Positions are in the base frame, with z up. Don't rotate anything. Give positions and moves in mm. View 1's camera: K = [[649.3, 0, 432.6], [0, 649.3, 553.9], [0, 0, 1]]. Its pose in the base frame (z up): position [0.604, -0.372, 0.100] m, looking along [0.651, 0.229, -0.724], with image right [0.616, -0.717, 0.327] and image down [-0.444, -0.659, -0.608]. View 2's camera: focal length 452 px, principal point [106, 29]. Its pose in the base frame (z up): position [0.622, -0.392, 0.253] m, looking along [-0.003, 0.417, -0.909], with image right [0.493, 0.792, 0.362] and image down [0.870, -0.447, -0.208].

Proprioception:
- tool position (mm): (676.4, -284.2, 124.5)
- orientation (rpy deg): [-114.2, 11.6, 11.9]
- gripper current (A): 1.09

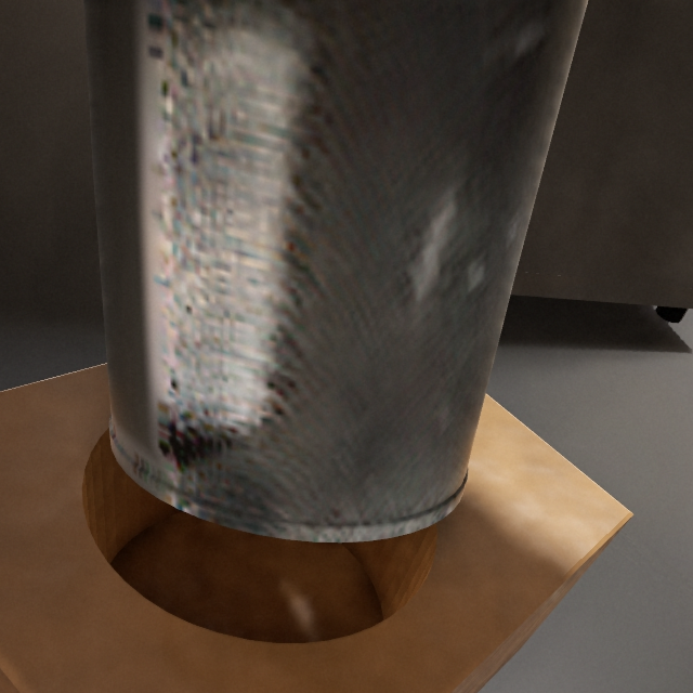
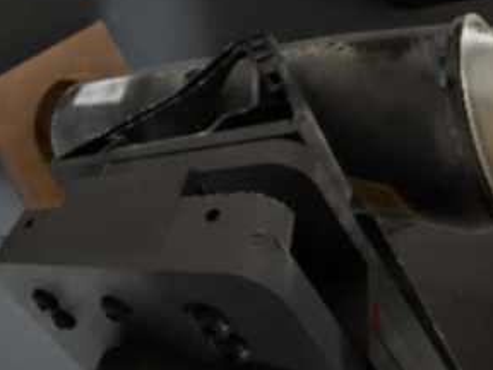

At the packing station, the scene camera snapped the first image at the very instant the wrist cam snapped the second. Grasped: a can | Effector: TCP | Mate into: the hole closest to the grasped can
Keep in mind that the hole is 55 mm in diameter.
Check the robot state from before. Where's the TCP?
(676.4, -284.2, 124.5)

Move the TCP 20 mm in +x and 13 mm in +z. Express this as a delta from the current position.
(20.0, 0.0, 13.0)

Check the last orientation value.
[-114.2, 11.6, 11.9]

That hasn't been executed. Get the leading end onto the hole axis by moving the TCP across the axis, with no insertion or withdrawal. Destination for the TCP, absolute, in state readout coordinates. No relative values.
(672.7, -285.0, 124.5)
